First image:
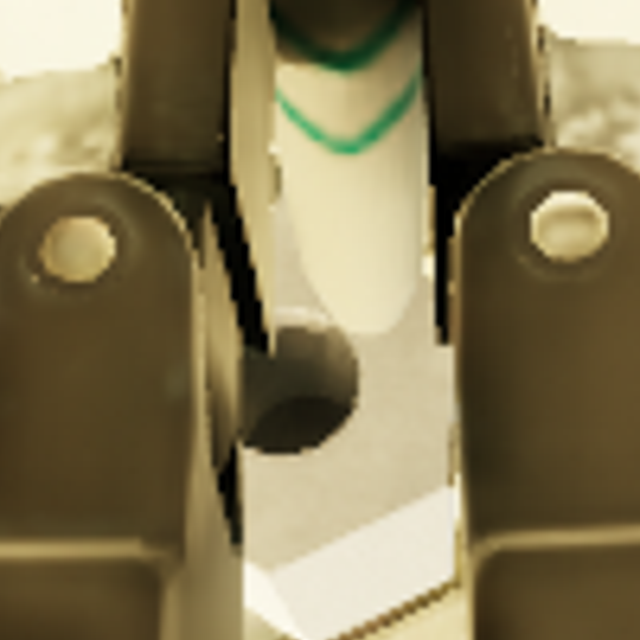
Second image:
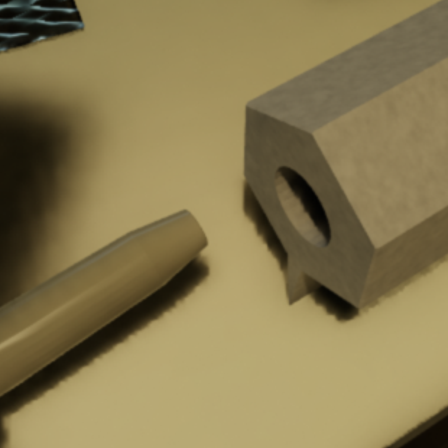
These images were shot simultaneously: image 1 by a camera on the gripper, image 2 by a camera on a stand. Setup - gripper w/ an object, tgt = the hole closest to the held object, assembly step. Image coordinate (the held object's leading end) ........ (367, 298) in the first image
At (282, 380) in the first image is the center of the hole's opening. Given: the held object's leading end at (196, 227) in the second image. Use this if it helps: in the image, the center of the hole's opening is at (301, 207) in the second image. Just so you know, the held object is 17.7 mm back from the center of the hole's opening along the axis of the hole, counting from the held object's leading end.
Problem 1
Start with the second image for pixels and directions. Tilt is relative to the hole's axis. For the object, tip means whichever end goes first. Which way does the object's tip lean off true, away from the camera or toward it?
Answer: Toward
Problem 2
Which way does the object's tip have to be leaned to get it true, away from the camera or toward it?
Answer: Away
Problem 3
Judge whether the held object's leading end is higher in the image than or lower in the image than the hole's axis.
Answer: higher
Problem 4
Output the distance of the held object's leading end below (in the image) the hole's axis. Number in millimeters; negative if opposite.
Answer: -7
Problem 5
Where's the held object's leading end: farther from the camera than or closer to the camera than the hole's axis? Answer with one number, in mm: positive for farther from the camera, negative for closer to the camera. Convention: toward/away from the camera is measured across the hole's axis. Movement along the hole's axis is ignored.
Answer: 9
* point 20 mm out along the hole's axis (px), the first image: (265, 329)
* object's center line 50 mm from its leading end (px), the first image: (344, 47)
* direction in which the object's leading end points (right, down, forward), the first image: [0.08, 0.49, 0.87]
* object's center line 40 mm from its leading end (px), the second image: (19, 338)
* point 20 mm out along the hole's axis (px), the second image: (215, 257)
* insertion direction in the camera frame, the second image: [0.84, -0.47, 0.28]
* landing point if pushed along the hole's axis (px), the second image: (269, 185)
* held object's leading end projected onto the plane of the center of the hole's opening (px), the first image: (374, 346)
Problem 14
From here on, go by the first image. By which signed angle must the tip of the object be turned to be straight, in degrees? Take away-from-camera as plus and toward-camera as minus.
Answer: +6°
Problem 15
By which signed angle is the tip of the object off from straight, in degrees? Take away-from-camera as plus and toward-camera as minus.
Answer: -6°
